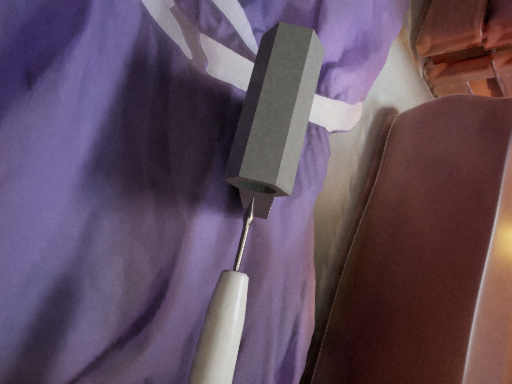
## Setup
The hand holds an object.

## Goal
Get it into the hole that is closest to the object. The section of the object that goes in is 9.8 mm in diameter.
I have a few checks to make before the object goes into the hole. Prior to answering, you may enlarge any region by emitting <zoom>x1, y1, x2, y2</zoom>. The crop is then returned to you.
<zoom>130, 150, 340, 360</zoom>
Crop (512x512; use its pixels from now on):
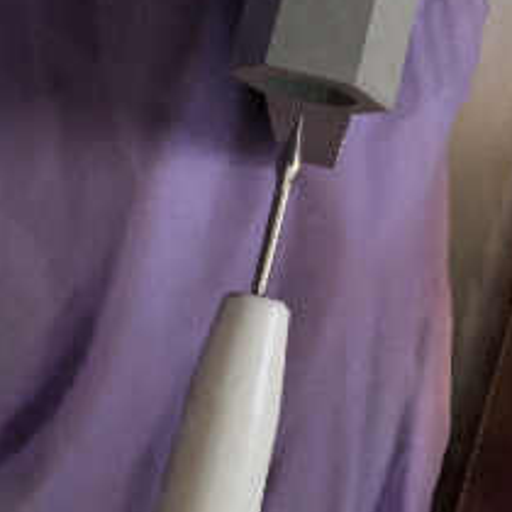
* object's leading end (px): (300, 114)
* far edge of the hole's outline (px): (306, 101)
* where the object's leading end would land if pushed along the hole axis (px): (307, 87)
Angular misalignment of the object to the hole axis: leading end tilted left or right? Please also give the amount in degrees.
1° left
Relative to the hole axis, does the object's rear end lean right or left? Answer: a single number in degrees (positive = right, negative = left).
1
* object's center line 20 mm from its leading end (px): (256, 302)
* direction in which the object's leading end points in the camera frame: [0.22, -0.95, 0.22]
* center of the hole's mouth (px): (308, 91)
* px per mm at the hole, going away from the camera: 2.0
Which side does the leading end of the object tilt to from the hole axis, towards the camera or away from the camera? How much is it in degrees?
1° away
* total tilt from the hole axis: 2°
